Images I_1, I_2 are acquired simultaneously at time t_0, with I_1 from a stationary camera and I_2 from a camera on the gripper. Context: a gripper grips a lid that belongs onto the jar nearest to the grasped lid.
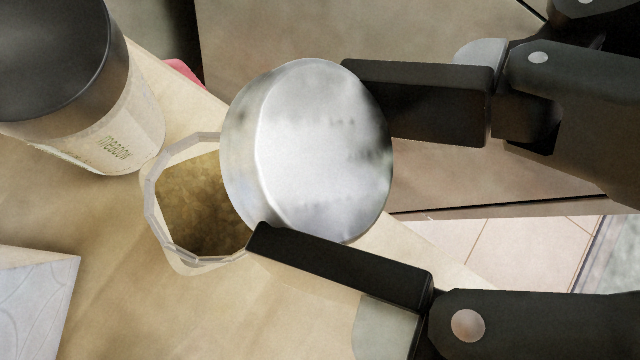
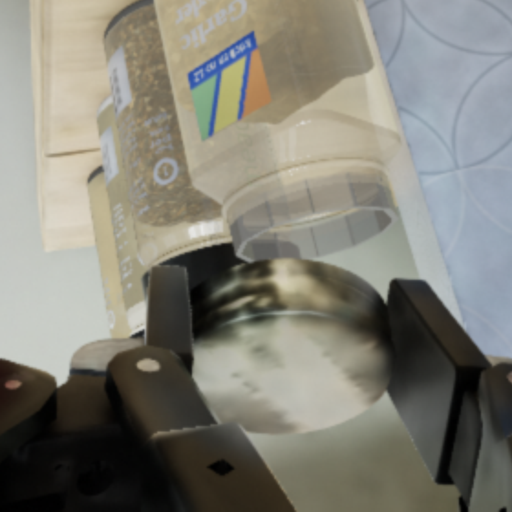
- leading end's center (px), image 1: (302, 158)
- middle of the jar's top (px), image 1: (214, 195)
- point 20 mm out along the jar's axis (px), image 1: (212, 189)
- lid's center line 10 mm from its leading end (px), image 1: (329, 153)
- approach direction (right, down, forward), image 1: [-0.23, 0.12, 0.97]
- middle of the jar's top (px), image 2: (316, 237)
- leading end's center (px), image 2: (279, 329)
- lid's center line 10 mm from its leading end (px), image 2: (283, 372)
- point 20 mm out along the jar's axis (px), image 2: (337, 321)
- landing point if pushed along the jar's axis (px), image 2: (256, 226)
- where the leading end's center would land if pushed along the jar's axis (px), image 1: (288, 171)

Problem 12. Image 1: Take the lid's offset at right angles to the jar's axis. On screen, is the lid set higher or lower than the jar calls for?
higher

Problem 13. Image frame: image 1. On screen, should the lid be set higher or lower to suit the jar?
lower

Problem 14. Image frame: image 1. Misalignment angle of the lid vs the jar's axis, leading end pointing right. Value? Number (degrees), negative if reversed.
-27

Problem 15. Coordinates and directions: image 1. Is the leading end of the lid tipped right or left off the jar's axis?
left
